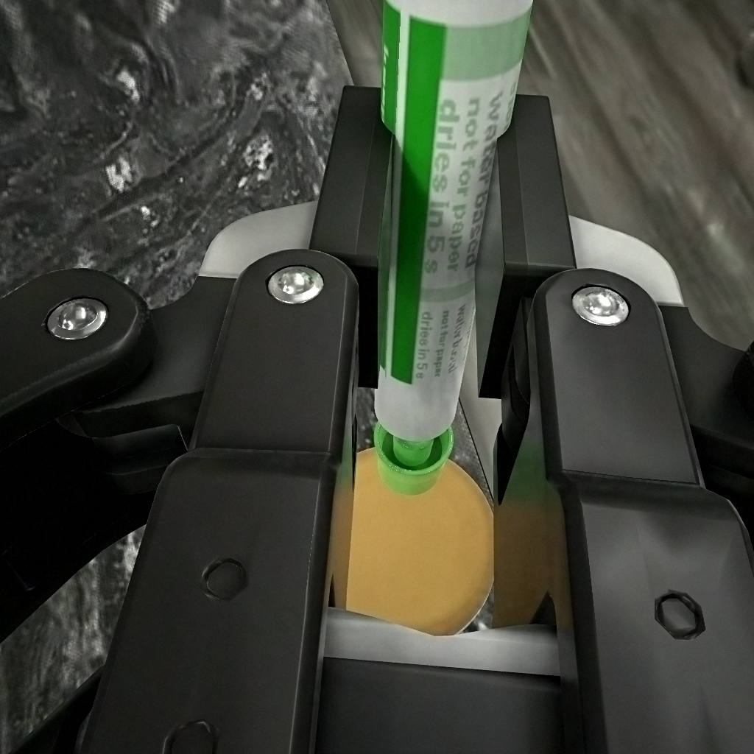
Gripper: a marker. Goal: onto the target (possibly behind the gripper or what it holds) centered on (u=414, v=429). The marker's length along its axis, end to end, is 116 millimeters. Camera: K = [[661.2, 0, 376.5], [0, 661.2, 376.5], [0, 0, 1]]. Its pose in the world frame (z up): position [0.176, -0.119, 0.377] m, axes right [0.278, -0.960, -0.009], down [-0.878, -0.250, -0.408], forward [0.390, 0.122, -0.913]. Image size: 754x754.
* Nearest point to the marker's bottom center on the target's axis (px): (417, 408)
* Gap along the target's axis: 13.1 mm
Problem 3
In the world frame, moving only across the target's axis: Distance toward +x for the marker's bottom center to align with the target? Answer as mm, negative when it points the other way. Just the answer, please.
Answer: 0.2
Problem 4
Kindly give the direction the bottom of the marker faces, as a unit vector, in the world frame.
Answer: [-0.24, -0.04, -0.97]
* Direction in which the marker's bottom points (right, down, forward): [-0.02, 0.62, 0.78]
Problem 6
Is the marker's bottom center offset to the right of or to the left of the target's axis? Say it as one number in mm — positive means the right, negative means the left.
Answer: -0.5
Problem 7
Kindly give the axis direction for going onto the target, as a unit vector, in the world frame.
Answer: [0.00, 0.00, -1.00]
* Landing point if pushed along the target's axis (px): (412, 429)
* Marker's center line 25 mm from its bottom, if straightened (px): (420, 356)
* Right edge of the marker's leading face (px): (455, 413)
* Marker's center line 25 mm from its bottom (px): (423, 327)
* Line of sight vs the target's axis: 20 degrees
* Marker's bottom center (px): (414, 408)
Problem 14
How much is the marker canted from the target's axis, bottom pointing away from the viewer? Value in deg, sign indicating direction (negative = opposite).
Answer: -14
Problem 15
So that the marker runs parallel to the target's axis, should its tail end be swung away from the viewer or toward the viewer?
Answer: Toward
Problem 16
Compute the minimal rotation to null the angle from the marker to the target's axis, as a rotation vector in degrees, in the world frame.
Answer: [3, -14, 0]
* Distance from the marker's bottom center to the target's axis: 0.5 mm
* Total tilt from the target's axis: 14 degrees
